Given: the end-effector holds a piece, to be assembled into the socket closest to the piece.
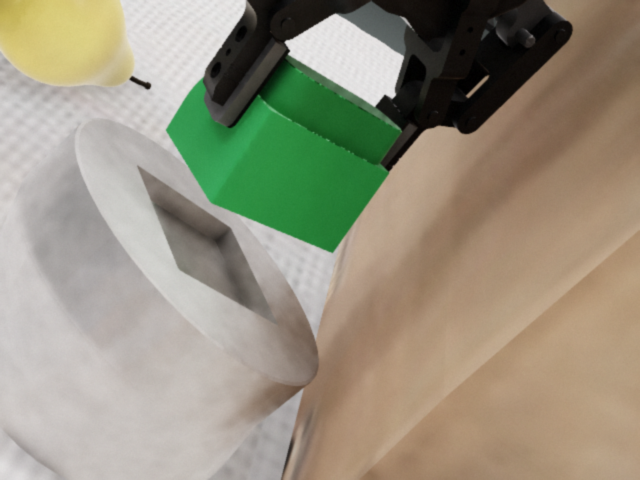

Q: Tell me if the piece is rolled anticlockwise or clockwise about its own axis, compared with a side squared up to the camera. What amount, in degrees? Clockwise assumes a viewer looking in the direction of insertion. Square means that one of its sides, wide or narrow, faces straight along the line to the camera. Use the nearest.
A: 33° anticlockwise
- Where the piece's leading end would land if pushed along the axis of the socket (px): [199, 233]
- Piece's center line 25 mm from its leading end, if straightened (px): [293, 151]

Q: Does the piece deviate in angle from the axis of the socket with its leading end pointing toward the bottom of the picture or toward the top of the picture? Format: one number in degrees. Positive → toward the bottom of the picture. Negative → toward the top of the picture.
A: +15

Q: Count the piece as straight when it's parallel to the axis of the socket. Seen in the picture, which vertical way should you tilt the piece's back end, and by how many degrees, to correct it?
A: Down, 15°
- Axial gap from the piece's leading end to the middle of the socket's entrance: 28.0 mm

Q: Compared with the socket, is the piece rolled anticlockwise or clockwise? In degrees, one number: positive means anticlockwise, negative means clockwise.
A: -6
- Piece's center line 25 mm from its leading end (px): [281, 140]
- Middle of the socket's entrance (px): [208, 246]

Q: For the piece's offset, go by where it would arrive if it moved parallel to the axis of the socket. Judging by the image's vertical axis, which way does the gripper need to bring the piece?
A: Down

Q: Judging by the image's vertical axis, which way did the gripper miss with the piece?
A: Up

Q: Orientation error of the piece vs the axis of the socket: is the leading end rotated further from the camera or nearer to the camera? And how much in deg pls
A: 3° further

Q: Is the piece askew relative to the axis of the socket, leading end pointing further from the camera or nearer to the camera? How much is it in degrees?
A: 3° further
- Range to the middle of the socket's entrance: 33.7 cm

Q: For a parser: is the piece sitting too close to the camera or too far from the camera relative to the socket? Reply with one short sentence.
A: It is too far from the camera.

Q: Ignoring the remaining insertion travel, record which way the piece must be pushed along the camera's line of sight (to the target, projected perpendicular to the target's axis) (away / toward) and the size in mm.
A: Toward, 2.3 mm
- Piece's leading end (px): [248, 190]
